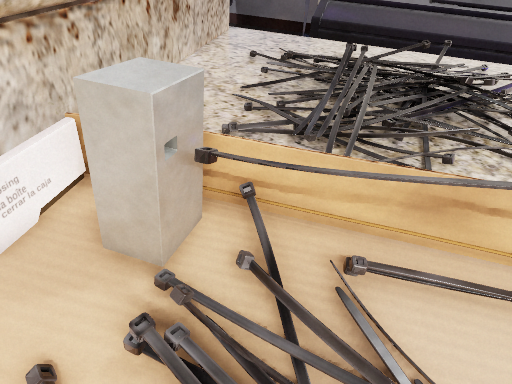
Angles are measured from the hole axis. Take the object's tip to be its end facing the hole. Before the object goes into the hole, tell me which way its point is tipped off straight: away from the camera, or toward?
Away
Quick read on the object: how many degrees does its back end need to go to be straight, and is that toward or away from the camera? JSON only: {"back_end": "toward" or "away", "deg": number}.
{"back_end": "away", "deg": 4}
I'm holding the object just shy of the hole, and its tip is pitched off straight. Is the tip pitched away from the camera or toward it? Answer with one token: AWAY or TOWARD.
AWAY
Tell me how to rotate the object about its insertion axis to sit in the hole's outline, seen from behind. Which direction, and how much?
Counterclockwise, 14 degrees
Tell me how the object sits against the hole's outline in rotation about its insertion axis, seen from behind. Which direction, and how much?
Clockwise, 14 degrees
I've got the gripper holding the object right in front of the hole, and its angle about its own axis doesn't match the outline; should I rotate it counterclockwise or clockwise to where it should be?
Rotate it 14° counterclockwise.
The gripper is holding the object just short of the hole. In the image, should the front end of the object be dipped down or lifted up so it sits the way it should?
up
